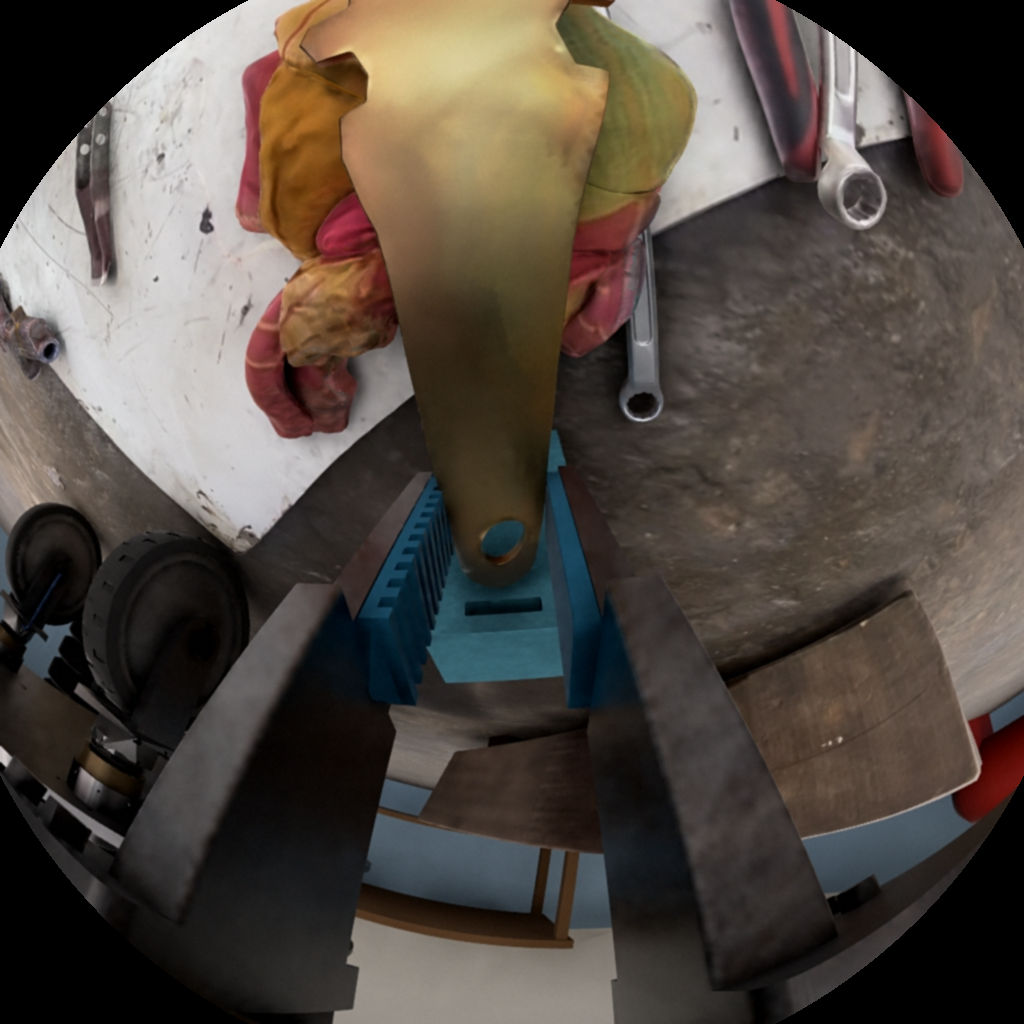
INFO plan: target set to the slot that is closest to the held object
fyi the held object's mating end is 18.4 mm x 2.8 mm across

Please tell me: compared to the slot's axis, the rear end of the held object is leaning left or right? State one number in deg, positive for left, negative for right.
-1

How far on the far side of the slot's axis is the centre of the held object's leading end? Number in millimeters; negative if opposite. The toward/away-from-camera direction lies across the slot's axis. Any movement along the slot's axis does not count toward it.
+5.3

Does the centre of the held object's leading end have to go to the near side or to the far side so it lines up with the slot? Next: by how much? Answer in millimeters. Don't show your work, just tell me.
near side, 5.3 mm

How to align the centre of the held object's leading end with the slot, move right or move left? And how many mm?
0.0 mm

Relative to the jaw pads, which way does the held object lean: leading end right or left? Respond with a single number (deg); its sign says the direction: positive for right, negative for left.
-1

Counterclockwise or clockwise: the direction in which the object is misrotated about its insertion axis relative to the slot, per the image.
counterclockwise

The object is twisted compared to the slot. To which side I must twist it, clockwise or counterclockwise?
Clockwise

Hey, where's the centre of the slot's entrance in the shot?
(503, 606)

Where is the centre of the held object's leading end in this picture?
(500, 584)

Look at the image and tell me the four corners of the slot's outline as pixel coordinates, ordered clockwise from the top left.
(465, 601), (541, 596), (542, 610), (464, 616)

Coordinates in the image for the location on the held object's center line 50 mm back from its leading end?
(483, 414)

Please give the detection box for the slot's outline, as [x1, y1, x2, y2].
[464, 596, 542, 616]

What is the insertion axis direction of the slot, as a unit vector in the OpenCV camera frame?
[0.05, 0.71, 0.70]

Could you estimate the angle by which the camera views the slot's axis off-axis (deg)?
32°

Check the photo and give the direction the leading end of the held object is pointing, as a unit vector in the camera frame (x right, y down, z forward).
[0.04, 0.71, 0.70]

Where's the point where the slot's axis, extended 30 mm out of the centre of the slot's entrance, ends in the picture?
(492, 527)

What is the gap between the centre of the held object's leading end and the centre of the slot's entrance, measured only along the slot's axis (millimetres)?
2.6 mm

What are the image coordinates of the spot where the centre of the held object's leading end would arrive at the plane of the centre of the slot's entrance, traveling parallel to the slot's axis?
(500, 589)

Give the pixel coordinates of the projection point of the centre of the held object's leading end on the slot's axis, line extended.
(502, 601)
